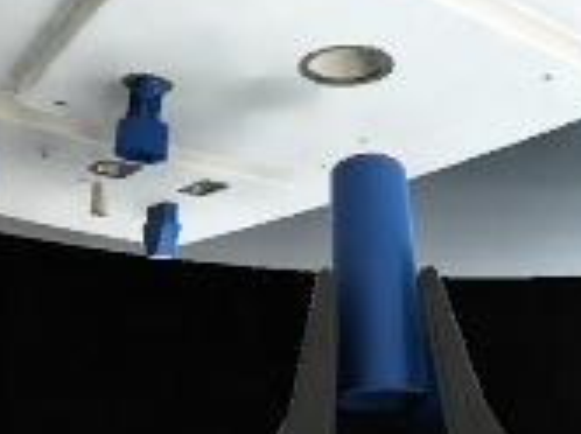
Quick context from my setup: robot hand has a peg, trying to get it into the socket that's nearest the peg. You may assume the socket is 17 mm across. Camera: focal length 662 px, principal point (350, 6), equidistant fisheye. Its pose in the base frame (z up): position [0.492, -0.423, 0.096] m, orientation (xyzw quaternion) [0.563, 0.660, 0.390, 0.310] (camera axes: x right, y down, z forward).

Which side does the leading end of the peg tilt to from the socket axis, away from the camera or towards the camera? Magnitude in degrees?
Away, 18 degrees

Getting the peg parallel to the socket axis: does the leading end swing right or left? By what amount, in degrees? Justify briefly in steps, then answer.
Leading end at (367, 173)
30 mm back along its center line: (375, 304)
If it were straight, that would be at (373, 315)
The difference has a component of 2.0 px right
At about 5.24 px/mm, that's 2.0 / 5.24 = 0.4 mm
Its back end leans asin(0.4 / 30) = 1° that way, so its leading end points left
Answer: Right, 1 degree

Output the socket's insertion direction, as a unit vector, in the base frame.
[0.00, 0.00, -1.00]

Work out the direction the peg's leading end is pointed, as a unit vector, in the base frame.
[0.31, 0.05, -0.95]

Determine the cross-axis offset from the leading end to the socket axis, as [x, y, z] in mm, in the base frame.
[0.8, -3.7, 0.0]

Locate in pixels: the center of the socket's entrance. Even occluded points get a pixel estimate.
(346, 67)

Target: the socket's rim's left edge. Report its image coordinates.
(308, 68)

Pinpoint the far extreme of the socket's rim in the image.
(347, 82)

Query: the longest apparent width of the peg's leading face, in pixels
76 px

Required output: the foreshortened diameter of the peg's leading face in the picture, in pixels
42 px

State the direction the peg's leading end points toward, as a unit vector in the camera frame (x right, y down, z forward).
[-0.03, -0.66, 0.75]

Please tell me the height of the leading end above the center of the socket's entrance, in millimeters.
25.1 mm

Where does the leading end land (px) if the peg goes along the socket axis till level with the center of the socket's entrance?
(363, 66)
